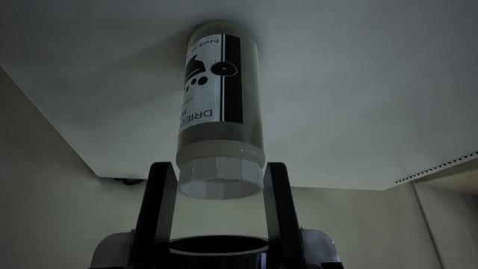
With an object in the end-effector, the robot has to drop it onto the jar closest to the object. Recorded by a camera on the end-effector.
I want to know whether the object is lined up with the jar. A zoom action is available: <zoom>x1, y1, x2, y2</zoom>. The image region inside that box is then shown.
<zoom>110, 79, 300, 269</zoom>
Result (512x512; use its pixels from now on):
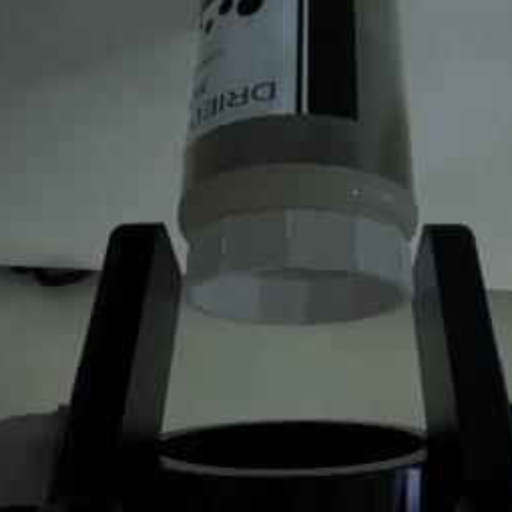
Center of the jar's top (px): (298, 300)
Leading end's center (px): (293, 441)
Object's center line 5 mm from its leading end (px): (292, 480)
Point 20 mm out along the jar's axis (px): (296, 430)
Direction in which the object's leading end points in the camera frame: [0.00, -0.96, 0.26]
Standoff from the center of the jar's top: 22.0 mm
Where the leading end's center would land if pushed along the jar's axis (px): (296, 286)
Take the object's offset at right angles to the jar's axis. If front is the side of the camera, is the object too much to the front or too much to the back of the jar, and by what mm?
Too much to the front, 8.6 mm.
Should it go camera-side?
No.
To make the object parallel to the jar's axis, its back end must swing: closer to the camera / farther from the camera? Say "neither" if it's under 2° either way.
Closer
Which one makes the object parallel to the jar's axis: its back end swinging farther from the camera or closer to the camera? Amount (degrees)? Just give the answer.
Closer, 12°
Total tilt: 12°
